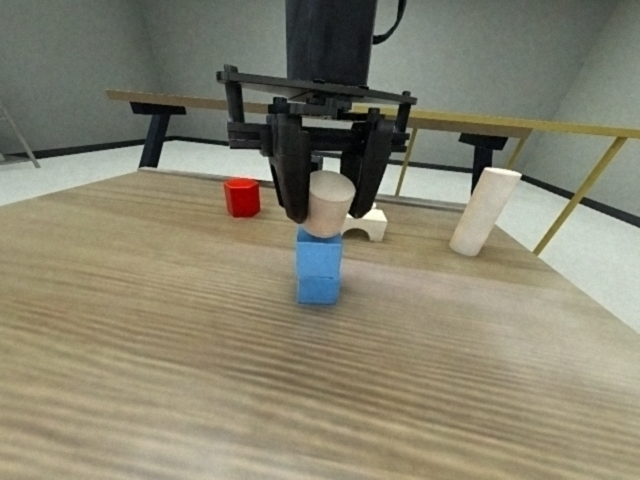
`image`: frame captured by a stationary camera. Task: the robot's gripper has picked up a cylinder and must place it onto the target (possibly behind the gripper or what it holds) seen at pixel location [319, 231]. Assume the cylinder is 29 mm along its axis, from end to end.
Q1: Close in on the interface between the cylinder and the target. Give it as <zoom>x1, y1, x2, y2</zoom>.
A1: <zoom>260, 160, 380, 280</zoom>
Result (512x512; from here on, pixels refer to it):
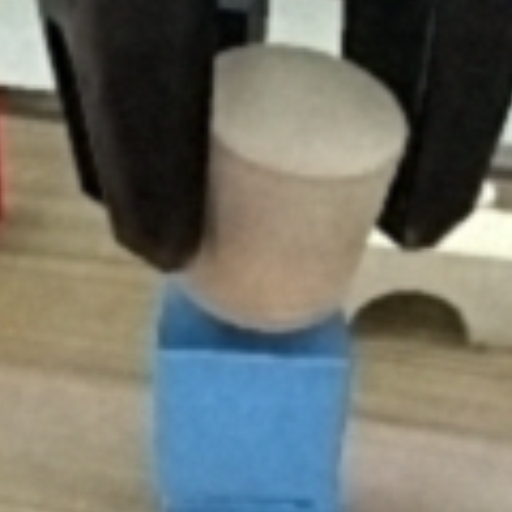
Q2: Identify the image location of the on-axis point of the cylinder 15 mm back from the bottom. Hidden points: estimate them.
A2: (279, 188)
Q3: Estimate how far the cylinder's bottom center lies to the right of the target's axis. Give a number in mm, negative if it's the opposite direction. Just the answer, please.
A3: 0.3
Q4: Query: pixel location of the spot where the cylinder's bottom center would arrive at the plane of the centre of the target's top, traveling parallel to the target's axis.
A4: (256, 305)
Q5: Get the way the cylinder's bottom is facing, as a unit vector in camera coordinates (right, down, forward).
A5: [-0.18, 0.64, 0.75]
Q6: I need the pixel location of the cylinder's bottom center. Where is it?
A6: (260, 263)
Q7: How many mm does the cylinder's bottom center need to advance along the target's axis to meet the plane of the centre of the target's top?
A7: 7.6 mm
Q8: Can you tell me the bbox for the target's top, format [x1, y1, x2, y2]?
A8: [152, 259, 355, 360]
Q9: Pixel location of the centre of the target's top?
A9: (254, 305)
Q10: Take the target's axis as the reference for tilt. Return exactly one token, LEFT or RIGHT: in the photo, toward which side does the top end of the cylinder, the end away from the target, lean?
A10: RIGHT
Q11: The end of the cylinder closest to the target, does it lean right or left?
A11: It leans left.
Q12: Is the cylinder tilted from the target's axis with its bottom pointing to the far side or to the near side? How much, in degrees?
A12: 17° to the far side
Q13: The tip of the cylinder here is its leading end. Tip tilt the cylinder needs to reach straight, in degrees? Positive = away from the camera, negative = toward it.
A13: -17°
